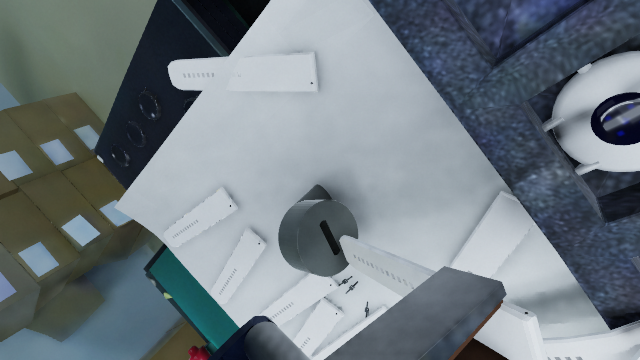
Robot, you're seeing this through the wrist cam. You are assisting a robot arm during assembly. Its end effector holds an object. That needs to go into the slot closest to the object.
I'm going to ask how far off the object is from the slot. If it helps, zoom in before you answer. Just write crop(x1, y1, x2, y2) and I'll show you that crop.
crop(250, 120, 470, 340)
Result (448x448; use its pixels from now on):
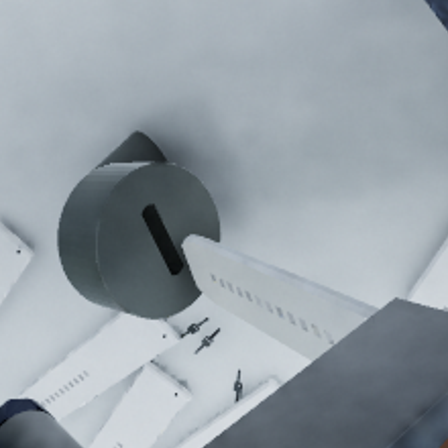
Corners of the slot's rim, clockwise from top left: [139, 211], [152, 201], [185, 268], [172, 278]
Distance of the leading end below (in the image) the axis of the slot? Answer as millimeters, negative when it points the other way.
5
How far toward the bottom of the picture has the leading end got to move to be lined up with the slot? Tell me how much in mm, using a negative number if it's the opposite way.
-5
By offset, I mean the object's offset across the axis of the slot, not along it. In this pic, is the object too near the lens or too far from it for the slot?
Too far
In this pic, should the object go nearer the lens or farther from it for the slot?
Nearer
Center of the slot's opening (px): [162, 240]
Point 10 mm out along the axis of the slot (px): [184, 243]
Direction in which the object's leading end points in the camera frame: [-0.38, -0.05, 0.92]
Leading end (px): [190, 261]
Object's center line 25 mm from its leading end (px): [234, 283]
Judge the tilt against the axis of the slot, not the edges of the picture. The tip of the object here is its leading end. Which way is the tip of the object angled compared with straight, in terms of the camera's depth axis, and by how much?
Away from the camera, 11°
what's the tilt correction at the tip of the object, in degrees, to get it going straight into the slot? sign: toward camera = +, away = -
+11°
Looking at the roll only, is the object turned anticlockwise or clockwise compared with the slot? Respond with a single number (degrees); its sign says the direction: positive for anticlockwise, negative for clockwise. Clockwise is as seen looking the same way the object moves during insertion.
-5
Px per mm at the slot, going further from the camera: 2.8
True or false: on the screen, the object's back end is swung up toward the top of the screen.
False
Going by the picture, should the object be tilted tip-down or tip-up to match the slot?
tip-down
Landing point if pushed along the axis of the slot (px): [186, 260]
